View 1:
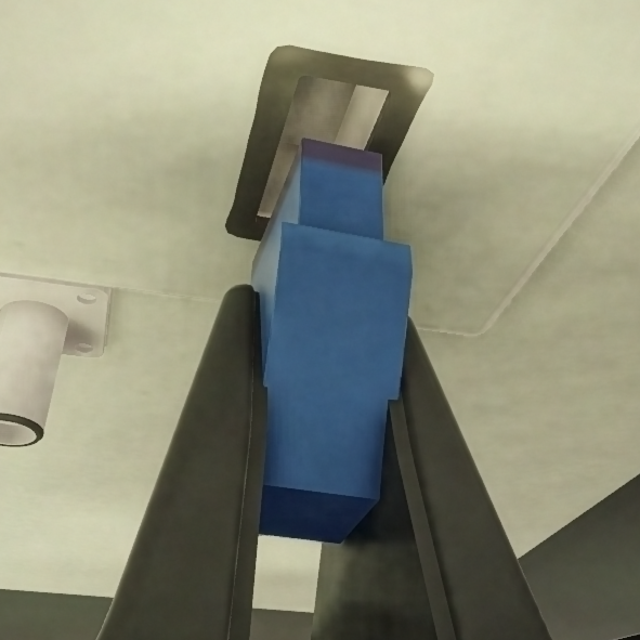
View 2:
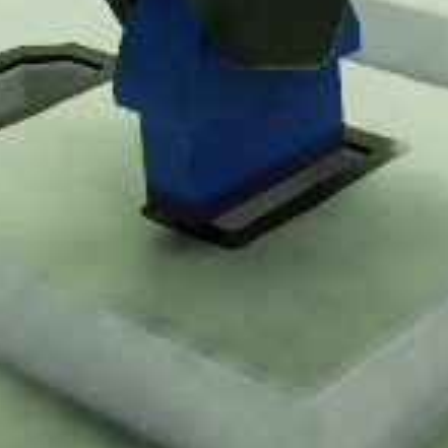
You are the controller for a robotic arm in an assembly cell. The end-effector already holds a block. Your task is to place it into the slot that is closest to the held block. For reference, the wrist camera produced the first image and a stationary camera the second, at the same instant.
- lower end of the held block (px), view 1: (311, 212)
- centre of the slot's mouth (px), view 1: (317, 163)
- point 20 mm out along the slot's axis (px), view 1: (314, 380)
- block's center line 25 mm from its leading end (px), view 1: (300, 505)
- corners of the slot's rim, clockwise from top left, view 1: (299, 73), (394, 91), (331, 235), (253, 223)
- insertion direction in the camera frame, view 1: [0.02, -0.77, 0.64]
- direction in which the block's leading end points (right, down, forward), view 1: [0.03, -0.77, 0.64]
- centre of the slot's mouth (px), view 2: (277, 178)
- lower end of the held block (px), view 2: (249, 175)
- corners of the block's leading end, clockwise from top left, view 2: (146, 205), (294, 129), (346, 147), (198, 227)
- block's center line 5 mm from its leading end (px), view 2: (245, 123)
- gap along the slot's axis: 2.1 mm
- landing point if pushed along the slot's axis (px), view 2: (250, 197)
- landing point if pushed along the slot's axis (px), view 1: (312, 194)

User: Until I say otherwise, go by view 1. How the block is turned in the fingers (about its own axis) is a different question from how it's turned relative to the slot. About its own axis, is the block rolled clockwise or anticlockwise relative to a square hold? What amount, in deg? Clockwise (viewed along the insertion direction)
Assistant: clockwise, 2°

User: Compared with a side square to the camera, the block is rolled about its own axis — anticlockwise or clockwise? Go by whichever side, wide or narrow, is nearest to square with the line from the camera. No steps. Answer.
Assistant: clockwise

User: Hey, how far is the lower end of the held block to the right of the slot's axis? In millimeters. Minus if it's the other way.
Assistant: -0.4

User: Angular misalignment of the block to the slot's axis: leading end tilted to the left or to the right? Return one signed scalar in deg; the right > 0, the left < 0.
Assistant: 1

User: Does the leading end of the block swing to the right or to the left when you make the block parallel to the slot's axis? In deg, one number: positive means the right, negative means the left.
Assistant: -1

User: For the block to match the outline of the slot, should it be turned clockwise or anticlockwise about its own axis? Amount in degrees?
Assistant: anticlockwise, 2°

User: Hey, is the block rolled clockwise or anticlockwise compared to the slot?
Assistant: clockwise

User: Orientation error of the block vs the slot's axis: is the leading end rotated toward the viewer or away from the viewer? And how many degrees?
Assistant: 0°

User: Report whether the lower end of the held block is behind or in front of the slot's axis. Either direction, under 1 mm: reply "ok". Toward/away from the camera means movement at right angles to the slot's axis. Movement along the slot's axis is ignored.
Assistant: behind

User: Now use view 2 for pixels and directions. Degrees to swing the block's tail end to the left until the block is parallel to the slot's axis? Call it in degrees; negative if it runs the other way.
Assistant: -1

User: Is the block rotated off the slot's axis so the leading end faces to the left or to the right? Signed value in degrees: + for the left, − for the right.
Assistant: -1

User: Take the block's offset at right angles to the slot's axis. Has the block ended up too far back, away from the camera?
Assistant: No

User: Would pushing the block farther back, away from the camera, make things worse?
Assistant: No
